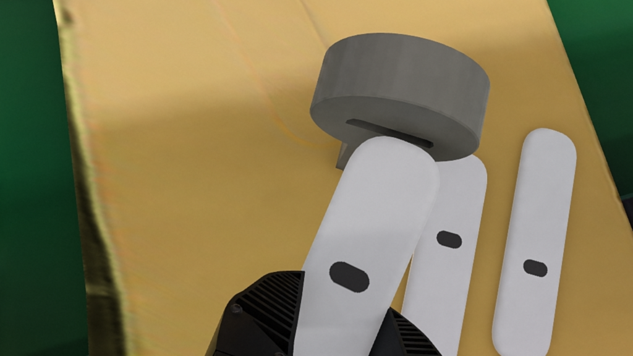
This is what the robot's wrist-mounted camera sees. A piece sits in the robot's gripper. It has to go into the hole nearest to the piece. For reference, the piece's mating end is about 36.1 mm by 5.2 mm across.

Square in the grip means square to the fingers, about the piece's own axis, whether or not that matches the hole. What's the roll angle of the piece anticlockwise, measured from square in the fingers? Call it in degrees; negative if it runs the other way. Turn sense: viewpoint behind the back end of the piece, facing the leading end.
+17.6
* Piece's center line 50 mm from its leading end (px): (358, 255)
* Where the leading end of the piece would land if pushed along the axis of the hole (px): (411, 124)
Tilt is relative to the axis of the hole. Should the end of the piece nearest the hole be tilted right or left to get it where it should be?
left
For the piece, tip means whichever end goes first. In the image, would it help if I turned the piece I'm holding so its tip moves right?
No
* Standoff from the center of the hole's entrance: 7.8 mm
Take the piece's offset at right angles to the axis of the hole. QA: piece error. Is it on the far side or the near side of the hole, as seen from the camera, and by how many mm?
Near side, 15.4 mm
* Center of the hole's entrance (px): (391, 133)
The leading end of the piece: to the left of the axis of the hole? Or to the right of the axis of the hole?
Right
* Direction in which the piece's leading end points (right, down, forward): [0.39, -0.92, -0.03]
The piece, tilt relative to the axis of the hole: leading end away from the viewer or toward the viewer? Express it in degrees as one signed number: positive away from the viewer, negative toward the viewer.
-12.2
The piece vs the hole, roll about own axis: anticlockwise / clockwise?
Anticlockwise
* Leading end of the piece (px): (407, 142)
